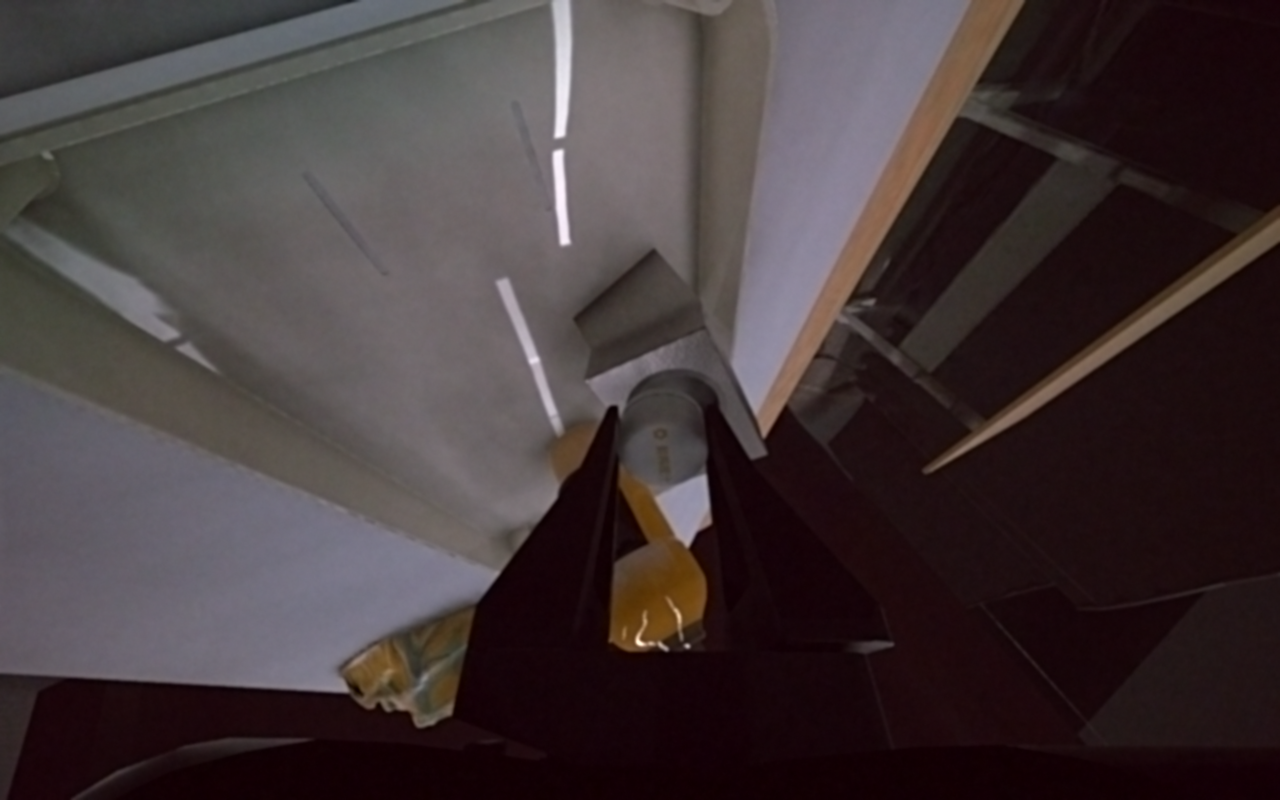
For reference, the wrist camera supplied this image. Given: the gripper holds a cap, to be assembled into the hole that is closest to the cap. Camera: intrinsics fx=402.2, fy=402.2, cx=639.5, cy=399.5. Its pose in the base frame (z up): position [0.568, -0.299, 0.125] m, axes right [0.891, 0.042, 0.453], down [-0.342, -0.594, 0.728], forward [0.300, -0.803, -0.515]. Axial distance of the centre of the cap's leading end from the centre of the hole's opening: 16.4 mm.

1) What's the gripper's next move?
Tilt the cap's tail end 6° away from the camera, pivoting on its leading end. Shift the cap 5.9 mm right and 8.0 mm away from the camera. Then push it straight in.

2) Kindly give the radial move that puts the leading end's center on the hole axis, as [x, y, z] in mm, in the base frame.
[5.2, -6.9, 5.0]

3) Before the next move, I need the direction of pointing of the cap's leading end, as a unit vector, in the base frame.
[0.45, -0.35, -0.82]

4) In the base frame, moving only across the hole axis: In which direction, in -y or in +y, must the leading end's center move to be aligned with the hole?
-y
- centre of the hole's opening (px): [676, 410]
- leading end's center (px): [661, 423]
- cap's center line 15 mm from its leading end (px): [662, 448]
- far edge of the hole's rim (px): [677, 441]
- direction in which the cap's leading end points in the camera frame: [0.01, -0.54, 0.84]
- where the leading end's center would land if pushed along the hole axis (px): [660, 396]
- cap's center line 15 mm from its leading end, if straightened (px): [662, 451]
